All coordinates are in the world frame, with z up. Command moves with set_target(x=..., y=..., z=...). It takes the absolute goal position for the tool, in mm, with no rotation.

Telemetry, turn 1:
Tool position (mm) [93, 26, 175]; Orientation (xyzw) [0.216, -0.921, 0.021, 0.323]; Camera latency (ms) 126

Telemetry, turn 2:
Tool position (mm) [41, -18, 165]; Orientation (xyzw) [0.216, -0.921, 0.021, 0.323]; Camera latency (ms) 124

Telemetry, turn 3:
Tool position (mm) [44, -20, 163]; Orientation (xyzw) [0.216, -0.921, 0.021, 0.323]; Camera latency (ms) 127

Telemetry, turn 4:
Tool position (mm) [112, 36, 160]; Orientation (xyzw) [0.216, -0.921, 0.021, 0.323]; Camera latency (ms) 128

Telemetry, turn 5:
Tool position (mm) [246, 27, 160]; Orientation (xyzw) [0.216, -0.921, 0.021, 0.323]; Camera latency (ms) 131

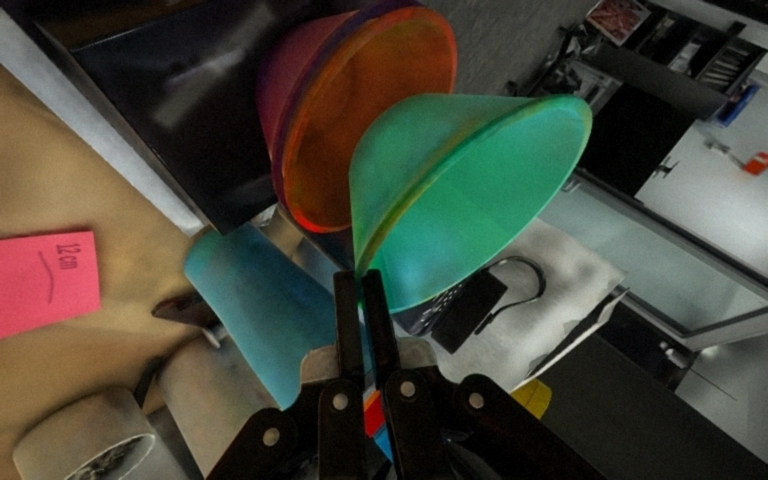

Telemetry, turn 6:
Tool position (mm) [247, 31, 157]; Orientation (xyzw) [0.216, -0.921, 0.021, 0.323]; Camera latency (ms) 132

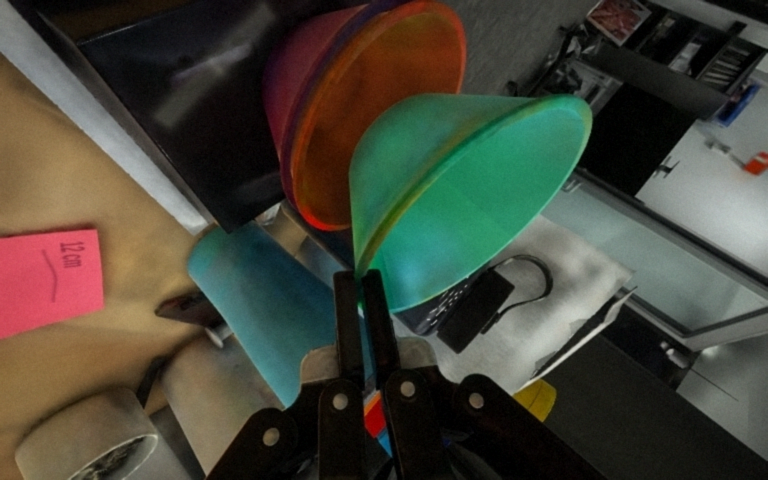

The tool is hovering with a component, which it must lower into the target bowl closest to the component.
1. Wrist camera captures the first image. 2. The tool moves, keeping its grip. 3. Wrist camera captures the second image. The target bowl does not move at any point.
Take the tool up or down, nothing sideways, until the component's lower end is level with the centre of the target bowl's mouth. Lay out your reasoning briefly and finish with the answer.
Now at [247, 31, 157]
Move by [0, 0, -10]
x: 247 + 0 = 247
y: 31 + 0 = 31
z: 157 - 10 = 147
Answer: set_target(x=247, y=31, z=147)

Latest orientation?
[0.216, -0.921, 0.021, 0.323]
